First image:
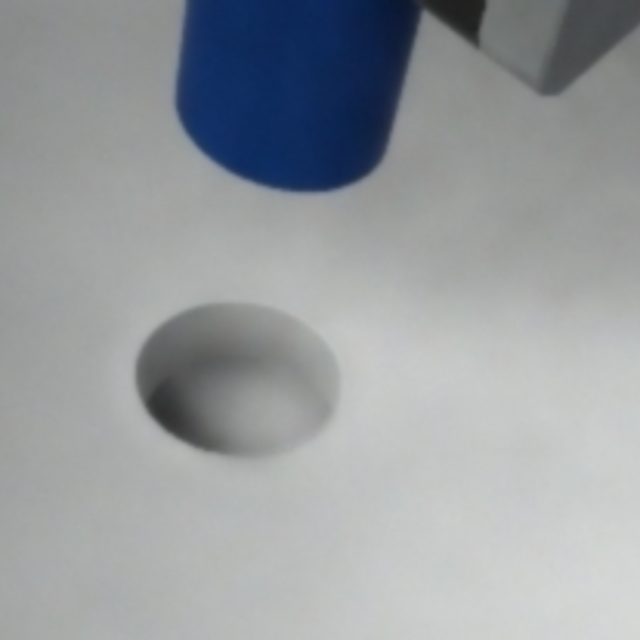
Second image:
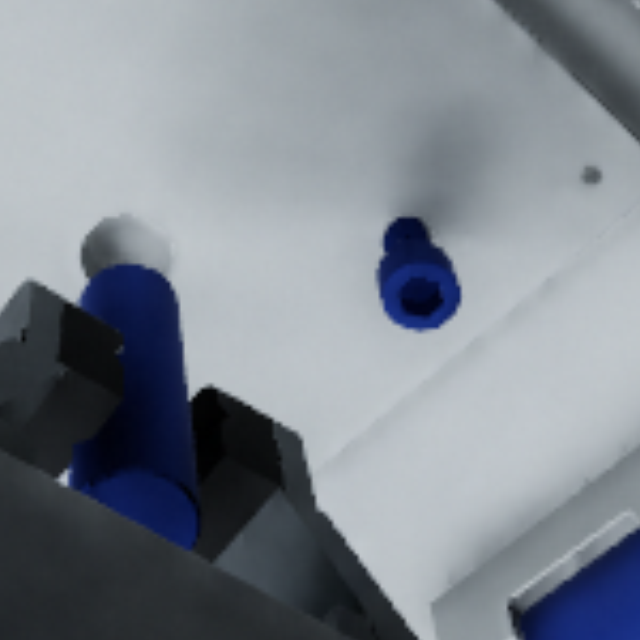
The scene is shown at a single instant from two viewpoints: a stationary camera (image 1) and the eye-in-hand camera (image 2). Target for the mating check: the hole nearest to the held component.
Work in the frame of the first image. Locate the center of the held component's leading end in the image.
(283, 118)
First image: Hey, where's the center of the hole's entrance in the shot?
(240, 375)
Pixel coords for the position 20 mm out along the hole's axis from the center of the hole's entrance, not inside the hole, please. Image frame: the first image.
(239, 212)
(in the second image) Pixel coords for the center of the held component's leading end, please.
(128, 307)
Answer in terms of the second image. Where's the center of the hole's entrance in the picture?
(126, 258)
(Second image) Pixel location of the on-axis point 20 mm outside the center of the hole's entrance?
(114, 316)
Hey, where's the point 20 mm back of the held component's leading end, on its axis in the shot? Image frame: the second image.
(130, 381)
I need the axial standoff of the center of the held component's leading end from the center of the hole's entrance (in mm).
25.5
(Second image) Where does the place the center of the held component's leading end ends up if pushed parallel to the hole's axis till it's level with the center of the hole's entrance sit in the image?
(142, 233)
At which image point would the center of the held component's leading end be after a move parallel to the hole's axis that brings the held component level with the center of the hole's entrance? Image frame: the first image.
(278, 334)
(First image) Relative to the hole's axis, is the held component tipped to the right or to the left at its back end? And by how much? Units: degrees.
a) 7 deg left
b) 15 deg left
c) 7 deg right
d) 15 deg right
c
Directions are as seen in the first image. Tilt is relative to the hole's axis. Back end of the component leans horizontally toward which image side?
Right
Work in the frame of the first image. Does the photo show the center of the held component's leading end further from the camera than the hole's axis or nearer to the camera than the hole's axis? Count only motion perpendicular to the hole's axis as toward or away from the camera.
Further
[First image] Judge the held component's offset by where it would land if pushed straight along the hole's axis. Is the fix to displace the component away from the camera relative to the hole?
No
